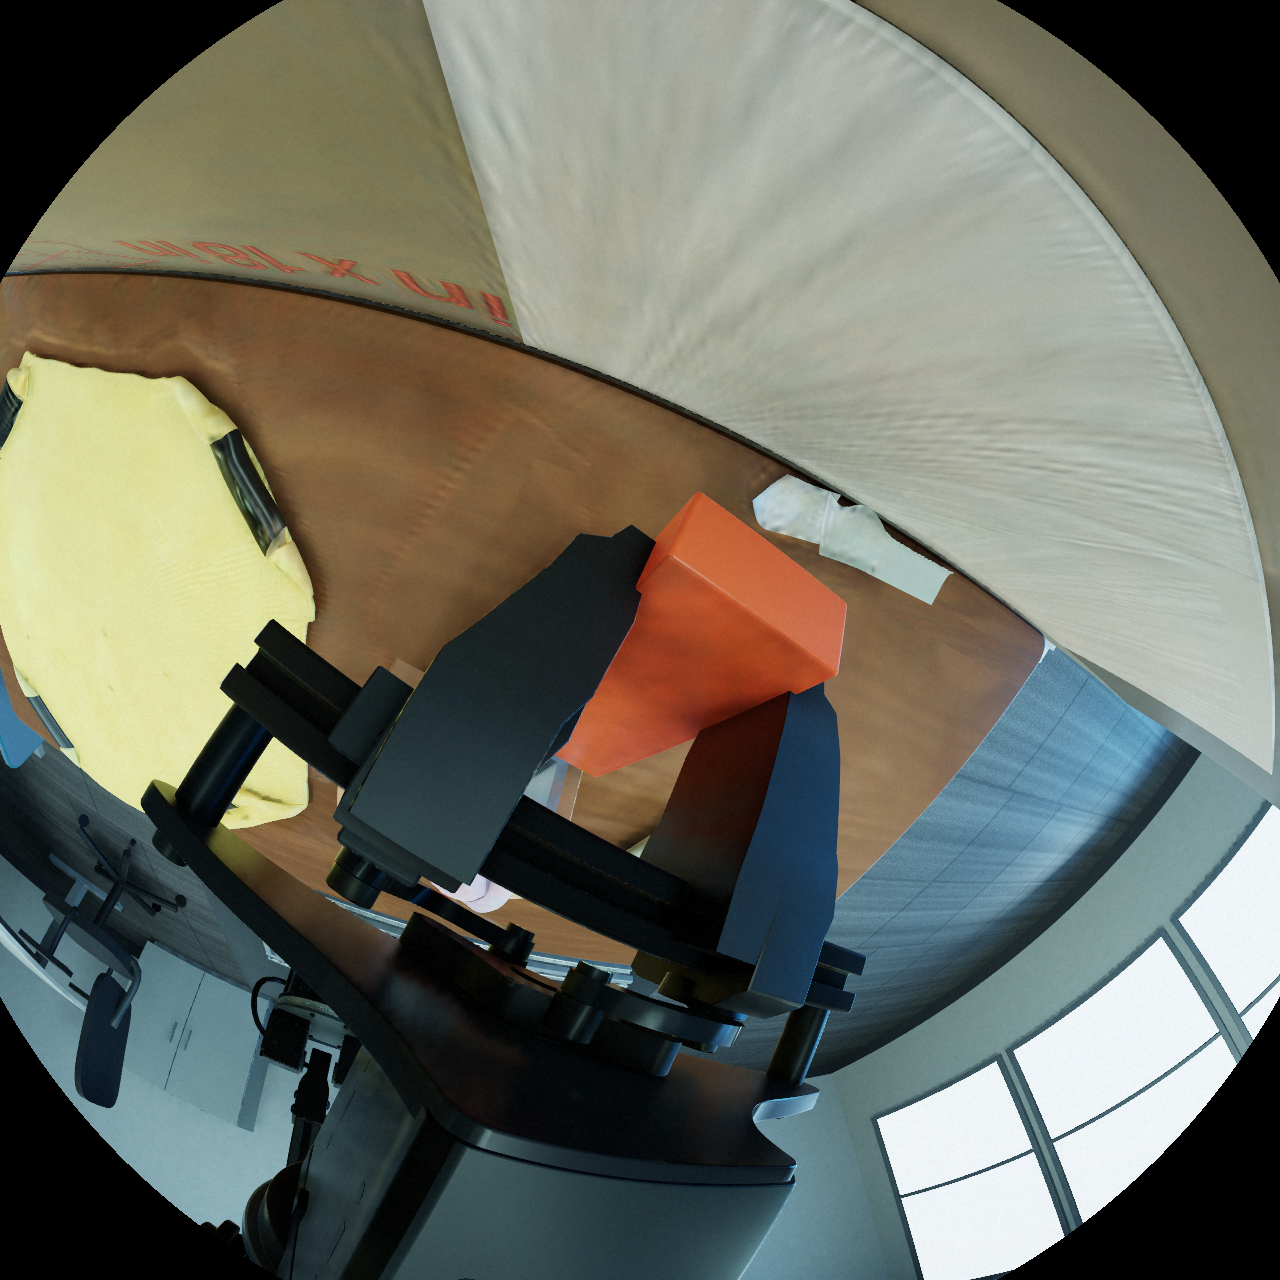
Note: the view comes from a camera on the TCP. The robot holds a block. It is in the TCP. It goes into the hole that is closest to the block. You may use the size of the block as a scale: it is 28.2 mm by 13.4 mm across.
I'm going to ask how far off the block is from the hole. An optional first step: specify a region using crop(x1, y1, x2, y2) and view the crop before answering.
crop(380, 430, 880, 930)
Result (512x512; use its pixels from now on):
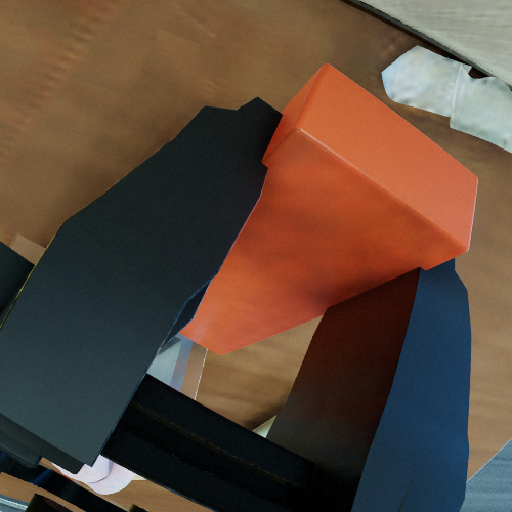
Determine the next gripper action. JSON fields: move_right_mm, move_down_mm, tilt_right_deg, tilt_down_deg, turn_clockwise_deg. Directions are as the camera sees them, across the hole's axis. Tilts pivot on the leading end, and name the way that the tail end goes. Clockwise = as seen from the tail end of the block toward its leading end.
{"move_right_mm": -11.5, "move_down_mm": 8.4, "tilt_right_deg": 6, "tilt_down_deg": -8, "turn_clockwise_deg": -7}
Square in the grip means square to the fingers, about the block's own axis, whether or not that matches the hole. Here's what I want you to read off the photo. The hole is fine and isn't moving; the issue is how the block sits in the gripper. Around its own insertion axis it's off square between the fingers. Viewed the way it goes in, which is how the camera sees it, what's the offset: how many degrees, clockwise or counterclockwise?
2 degrees counterclockwise
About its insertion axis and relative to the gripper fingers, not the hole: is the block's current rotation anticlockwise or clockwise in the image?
anticlockwise
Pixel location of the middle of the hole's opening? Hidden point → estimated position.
(127, 342)
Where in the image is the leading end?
(185, 310)
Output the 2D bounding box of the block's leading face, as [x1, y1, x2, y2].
[128, 263, 239, 356]
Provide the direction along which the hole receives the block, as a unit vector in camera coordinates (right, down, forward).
[-0.54, 0.46, 0.70]
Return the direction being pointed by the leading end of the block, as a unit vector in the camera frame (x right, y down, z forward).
[-0.44, 0.38, 0.81]
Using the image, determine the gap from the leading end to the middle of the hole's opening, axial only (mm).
11.8
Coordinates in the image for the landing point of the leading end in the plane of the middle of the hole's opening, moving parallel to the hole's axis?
(168, 323)
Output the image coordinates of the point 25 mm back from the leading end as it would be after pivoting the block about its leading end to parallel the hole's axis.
(231, 275)
